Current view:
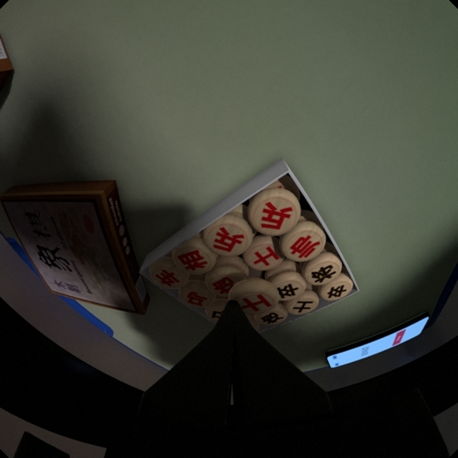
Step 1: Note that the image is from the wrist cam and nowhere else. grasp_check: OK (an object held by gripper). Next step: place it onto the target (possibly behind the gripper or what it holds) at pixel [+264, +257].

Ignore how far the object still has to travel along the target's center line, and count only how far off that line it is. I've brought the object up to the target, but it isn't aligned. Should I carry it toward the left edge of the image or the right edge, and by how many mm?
The right edge, 7.2 mm
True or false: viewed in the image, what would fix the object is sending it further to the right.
True
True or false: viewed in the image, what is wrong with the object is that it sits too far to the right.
False
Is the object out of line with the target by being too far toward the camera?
No
